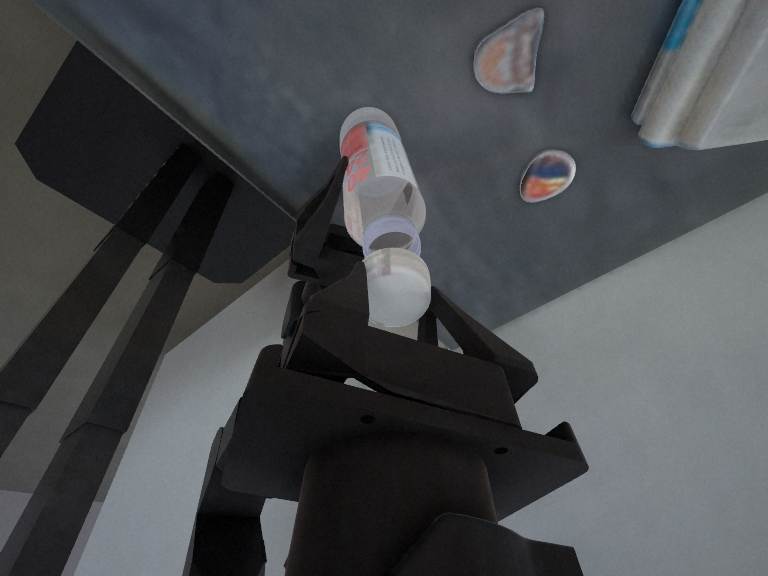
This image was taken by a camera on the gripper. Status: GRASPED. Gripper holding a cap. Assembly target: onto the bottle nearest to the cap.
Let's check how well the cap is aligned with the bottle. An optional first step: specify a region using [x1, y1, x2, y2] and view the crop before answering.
[310, 200, 430, 320]
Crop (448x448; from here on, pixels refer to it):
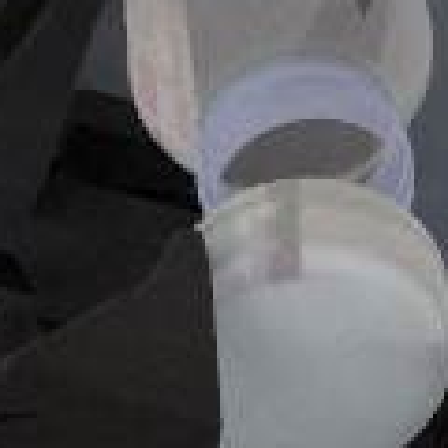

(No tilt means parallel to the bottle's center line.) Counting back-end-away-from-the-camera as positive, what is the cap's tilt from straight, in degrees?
-9 degrees

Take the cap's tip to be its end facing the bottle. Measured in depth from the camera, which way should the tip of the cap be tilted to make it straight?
Toward the camera

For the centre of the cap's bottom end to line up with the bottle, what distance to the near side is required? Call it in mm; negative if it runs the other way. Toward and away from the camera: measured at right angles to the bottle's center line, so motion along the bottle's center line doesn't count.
-0.7

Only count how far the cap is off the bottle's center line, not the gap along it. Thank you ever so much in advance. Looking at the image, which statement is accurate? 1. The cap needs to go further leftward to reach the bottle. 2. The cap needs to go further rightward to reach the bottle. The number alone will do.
2

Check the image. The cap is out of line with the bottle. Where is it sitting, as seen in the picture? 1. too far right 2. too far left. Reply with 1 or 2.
2

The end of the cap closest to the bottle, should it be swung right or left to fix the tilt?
It should be swung left.
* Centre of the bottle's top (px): (310, 201)
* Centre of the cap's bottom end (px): (308, 293)
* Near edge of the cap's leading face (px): (285, 174)
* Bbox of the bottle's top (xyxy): [205, 112, 414, 279]
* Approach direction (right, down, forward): [-0.11, -0.69, 0.71]
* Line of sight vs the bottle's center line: 39°
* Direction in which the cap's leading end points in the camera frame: [0.01, -0.60, 0.80]
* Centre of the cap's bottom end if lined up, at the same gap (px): (330, 292)
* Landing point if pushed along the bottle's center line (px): (290, 202)
